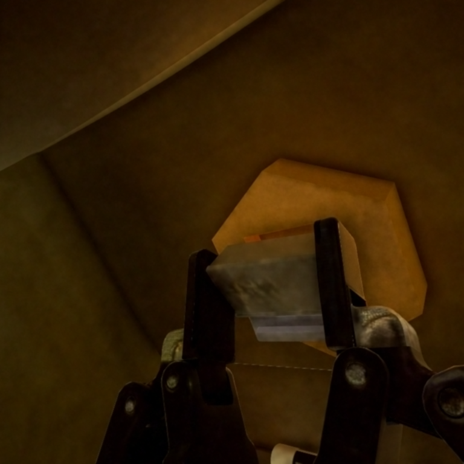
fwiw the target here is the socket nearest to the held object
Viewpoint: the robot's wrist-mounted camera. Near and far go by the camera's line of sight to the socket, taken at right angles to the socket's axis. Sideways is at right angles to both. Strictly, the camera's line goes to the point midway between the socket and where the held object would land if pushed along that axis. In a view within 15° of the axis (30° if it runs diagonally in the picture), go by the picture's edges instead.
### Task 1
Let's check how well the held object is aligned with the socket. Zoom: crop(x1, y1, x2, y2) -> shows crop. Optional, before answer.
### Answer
crop(190, 80, 440, 330)
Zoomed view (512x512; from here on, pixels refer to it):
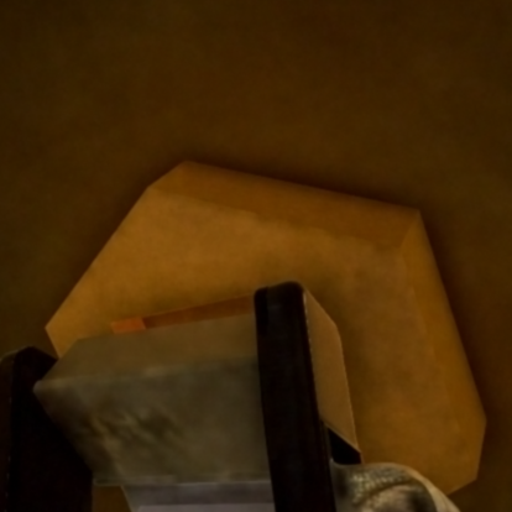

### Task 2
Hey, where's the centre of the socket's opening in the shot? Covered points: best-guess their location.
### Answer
(232, 395)

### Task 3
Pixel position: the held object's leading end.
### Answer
(209, 421)

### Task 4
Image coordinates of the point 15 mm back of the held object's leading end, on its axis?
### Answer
(187, 469)

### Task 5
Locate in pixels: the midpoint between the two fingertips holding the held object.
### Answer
(159, 331)

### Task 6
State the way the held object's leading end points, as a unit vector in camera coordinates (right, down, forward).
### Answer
[0.39, -0.43, 0.82]

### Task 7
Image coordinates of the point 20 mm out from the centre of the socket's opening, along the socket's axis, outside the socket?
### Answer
(195, 450)

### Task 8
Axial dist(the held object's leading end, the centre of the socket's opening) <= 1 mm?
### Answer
No

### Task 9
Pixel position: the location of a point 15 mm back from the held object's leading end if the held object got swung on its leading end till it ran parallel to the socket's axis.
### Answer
(177, 468)

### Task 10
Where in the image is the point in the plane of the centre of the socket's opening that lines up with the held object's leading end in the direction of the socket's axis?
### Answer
(240, 376)

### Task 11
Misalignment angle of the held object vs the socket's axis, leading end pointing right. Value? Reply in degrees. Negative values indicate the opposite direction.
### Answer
-5.8

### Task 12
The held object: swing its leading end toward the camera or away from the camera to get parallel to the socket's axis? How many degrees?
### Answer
Toward, 5.2°

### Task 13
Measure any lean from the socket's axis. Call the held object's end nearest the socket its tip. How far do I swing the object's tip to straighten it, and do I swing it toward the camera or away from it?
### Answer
5.2°, toward the camera

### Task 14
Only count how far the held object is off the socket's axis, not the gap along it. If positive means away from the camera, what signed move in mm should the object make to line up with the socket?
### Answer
+5.4 mm

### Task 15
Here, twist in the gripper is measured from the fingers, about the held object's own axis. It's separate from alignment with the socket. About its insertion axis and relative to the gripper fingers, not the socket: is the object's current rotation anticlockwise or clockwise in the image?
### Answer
clockwise

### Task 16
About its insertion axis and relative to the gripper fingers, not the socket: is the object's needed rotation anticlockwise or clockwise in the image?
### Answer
anticlockwise

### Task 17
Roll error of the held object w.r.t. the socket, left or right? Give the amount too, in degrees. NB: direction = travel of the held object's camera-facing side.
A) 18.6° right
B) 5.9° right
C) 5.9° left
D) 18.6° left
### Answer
B

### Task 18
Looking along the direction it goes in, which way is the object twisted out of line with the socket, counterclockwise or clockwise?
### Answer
It's twisted 5.9° clockwise out of line.
